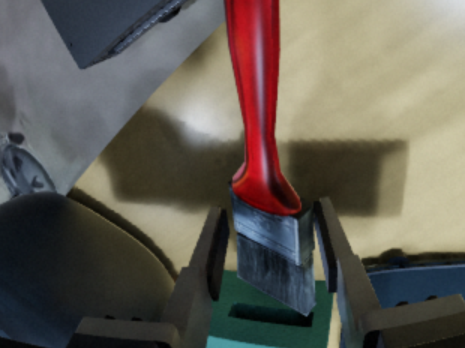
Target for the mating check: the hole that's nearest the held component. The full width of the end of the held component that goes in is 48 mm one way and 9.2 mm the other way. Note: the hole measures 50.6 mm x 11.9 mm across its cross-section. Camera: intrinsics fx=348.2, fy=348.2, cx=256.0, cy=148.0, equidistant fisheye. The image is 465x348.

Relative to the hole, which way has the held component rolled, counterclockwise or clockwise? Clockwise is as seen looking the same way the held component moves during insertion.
clockwise
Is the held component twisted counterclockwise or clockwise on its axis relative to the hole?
clockwise
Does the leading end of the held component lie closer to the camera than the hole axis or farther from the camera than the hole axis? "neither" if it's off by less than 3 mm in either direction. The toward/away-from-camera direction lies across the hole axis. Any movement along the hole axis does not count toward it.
neither
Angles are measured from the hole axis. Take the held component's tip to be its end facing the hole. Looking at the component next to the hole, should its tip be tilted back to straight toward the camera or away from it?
Its tip should be tilted back toward the camera.
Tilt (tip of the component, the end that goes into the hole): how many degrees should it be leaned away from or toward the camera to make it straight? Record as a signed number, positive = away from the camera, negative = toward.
-5°
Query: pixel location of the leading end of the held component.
[274, 290]
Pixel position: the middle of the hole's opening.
[270, 315]
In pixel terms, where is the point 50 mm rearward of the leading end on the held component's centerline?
[268, 228]
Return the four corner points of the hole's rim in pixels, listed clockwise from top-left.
[233, 302], [314, 312], [311, 327], [227, 316]
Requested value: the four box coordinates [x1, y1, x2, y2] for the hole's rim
[227, 302, 314, 327]
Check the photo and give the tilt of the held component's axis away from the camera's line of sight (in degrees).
34°
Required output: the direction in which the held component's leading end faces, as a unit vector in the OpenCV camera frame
[0.09, 0.84, 0.53]
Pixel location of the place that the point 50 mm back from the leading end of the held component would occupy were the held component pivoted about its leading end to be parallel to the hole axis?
[269, 221]
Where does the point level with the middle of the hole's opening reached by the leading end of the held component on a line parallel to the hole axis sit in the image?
[276, 314]
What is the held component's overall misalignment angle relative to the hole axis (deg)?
6°
